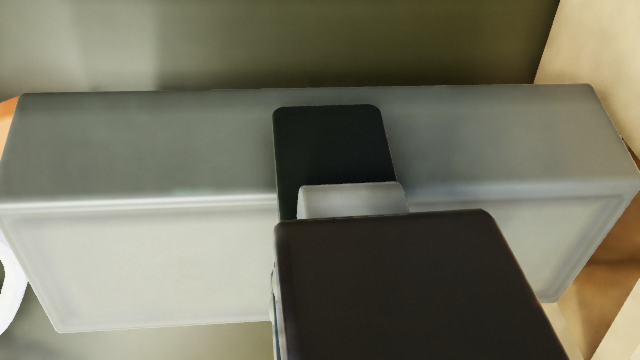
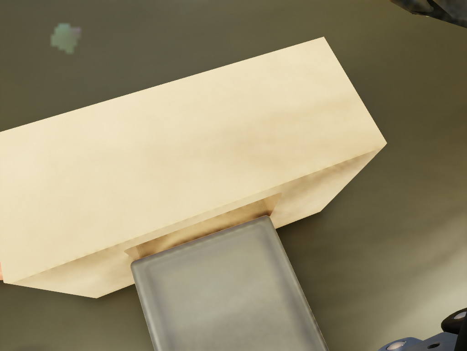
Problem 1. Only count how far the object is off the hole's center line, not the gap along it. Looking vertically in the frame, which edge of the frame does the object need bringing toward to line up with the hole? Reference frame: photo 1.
The bottom edge

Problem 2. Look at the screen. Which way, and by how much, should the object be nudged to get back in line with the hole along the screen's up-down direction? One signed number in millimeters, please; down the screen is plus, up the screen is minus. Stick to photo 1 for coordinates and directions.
+10.7 mm

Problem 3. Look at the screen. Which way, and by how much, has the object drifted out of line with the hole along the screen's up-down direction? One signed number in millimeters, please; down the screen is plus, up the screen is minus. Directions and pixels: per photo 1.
-10.7 mm

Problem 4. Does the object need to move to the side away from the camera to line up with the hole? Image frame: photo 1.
No

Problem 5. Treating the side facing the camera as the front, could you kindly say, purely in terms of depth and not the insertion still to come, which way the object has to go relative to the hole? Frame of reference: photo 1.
Toward the front

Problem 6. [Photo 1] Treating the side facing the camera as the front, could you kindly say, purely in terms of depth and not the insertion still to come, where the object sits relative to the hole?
Behind it

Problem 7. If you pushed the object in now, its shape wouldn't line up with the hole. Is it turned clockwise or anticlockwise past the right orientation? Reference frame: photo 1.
It's turned clockwise past it.

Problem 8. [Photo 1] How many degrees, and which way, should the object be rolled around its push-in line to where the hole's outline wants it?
9.2° counterclockwise.
